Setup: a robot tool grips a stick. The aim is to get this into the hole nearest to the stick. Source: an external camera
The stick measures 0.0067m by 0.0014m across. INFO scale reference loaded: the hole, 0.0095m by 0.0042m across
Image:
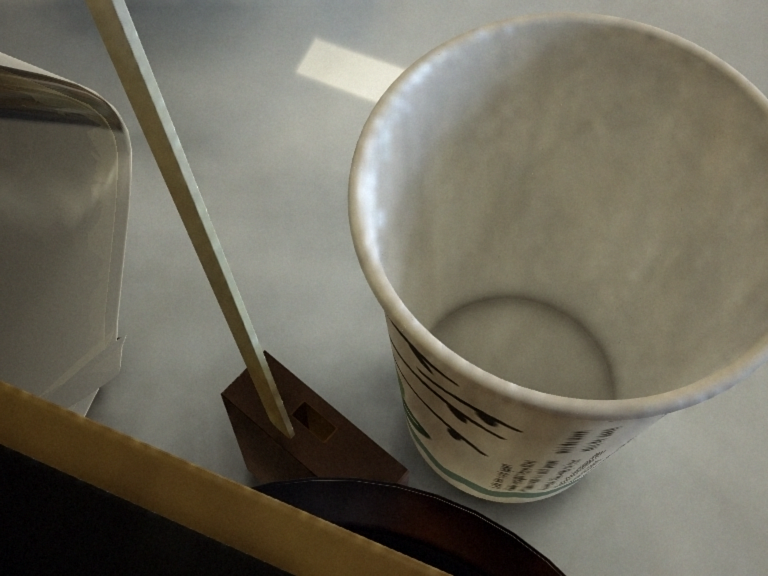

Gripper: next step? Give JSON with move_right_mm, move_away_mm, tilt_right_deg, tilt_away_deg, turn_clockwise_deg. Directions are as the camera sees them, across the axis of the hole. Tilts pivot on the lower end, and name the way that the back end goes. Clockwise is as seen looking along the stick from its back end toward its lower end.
{"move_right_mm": 6.8, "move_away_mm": 1.5, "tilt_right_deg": 4, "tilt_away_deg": -3, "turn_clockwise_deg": -3}
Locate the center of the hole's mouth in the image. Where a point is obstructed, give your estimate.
(313, 421)
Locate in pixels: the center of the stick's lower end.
(283, 429)
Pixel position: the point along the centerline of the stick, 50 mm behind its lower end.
(240, 327)
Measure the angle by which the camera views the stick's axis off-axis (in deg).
22 degrees
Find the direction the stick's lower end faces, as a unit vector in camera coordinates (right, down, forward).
[0.06, 0.47, 0.88]
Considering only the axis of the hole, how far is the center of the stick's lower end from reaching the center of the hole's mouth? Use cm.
0.3 cm
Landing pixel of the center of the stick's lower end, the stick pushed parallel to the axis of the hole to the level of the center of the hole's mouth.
(284, 433)
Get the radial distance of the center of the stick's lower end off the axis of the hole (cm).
0.7 cm
